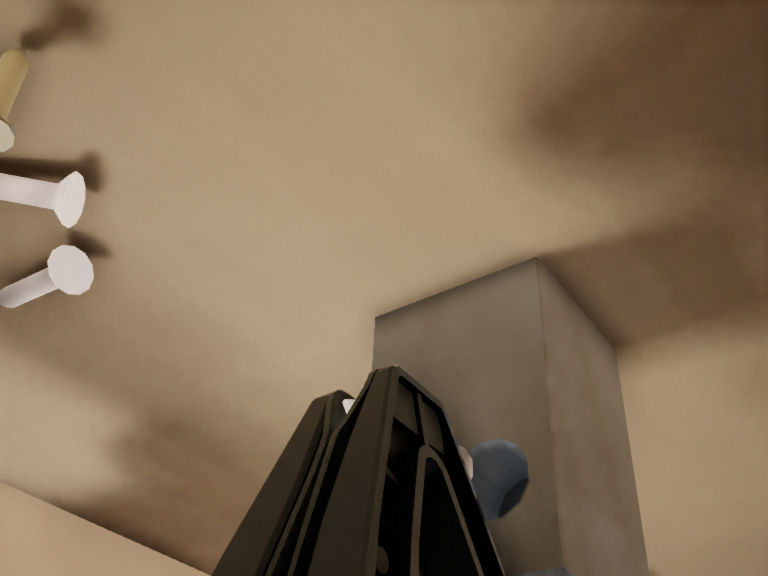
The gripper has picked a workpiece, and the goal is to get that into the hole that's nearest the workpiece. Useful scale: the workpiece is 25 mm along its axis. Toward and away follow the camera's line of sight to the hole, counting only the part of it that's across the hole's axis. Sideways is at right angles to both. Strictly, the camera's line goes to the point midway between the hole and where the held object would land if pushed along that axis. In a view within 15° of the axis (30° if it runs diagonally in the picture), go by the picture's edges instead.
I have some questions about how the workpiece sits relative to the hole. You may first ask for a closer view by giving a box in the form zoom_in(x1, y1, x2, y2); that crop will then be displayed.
zoom_in(320, 286, 610, 576)
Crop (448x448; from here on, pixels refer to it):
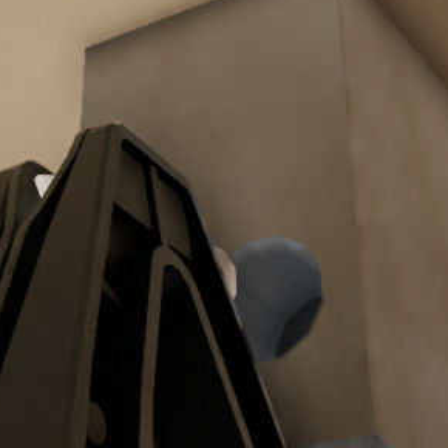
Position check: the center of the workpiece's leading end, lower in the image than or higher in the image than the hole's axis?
Lower
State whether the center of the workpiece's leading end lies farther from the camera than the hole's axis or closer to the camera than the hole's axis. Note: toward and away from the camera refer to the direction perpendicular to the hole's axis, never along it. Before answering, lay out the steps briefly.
Leading end at [194, 292], hole at [262, 298]
Gap along the axis ≈ 13.0 mm
Pushed straight in, it lands at [261, 341]
Its miss has a component of 24.4 px closer to the camera
Scale that way ≈ 8.09 px/mm
Offset = 24.4 / 8.09 = 3.0 mm
=> Closer
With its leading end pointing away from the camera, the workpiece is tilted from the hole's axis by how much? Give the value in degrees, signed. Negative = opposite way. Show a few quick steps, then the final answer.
Leading end at [194, 292]
20 mm back along its center line: [75, 205]
If it were straight, that would be at [71, 201]
The difference has a component of 6.1 px closer to the camera
At about 8.21 px/mm, that's 6.1 / 8.21 = 0.7 mm
Its tail end leans asin(0.7 / 20) = 2° that way, so its leading end points farther from the camera
=> +2
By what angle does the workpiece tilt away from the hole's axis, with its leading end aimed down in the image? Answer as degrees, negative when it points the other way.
0
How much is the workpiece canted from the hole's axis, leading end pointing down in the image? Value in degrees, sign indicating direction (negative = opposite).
0
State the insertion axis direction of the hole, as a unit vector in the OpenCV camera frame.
[0.57, 0.52, 0.63]
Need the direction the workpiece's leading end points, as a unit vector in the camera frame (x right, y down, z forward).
[0.55, 0.51, 0.66]
